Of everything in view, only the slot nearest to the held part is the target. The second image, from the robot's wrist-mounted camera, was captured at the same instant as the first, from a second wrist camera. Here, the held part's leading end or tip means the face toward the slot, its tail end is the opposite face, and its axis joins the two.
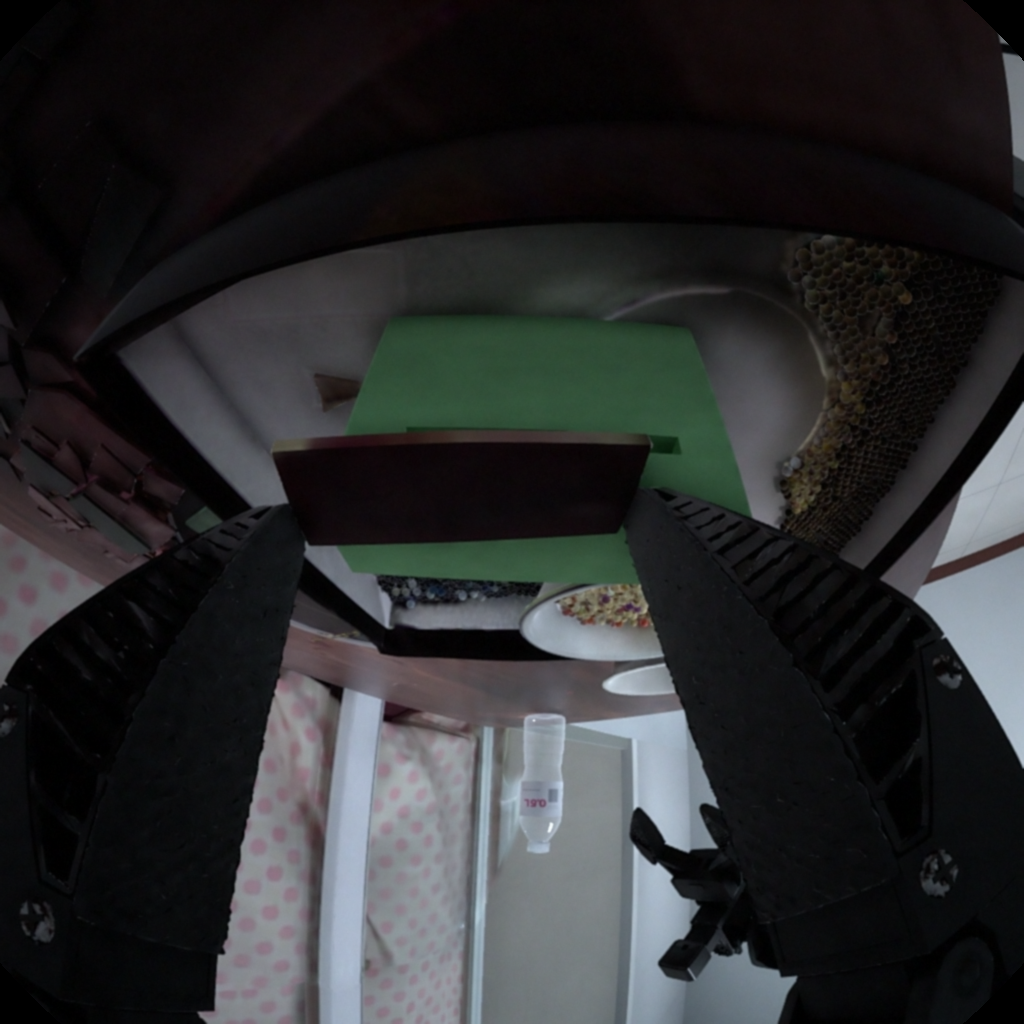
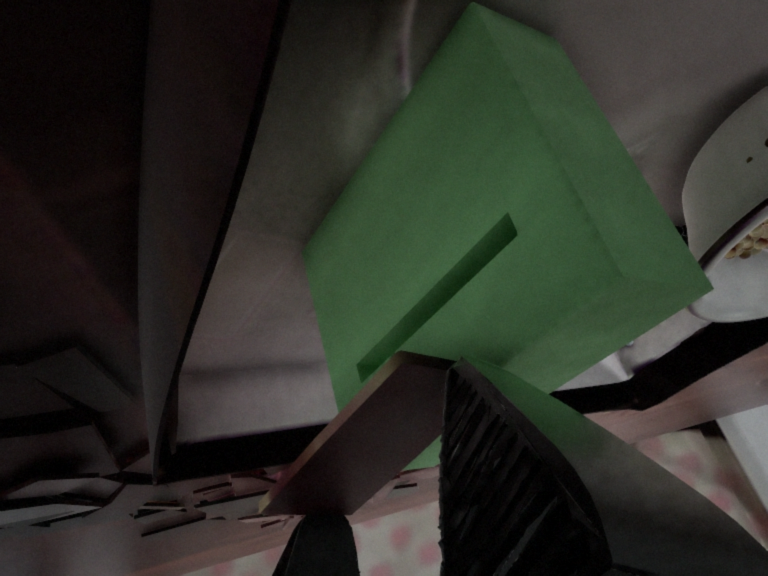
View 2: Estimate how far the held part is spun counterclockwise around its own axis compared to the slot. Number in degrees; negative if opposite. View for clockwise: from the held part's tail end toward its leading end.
7
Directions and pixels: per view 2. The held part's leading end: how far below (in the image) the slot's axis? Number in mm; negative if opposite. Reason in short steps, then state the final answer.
Leading end at [416, 452], slot at [423, 310]
Gap along the axis ≈ 1.7 mm
Pushed straight in, it lands at [422, 452]
Its miss has a component of 141.5 px down in the image
Scale that way ≈ 4.62 px/mm
Offset = 141.5 / 4.62 = 30.6 mm
Answer: 30.6
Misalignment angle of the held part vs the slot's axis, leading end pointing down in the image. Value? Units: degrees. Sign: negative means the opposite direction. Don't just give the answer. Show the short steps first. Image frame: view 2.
Leading end at [416, 452]
20 mm back along its center line: [334, 445]
If it were straight, that would be at [334, 460]
The difference has a component of 14.9 px up in the image
At about 5.24 px/mm, that's 14.9 / 5.24 = 2.8 mm
Its tail end leans asin(2.8 / 20) = 8° that way, so its leading end points down in the image
Answer: 8
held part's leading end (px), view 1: [462, 538]
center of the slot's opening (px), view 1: [543, 438]
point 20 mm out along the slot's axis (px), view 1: [547, 366]
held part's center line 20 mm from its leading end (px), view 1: [459, 457]
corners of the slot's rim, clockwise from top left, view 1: [405, 426], [678, 436], [682, 455], [400, 444]
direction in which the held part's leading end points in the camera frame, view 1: [-0.06, 0.66, 0.75]
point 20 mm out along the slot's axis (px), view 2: [345, 305]
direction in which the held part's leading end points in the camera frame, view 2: [0.83, 0.21, 0.52]
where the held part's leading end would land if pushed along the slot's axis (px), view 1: [462, 543]
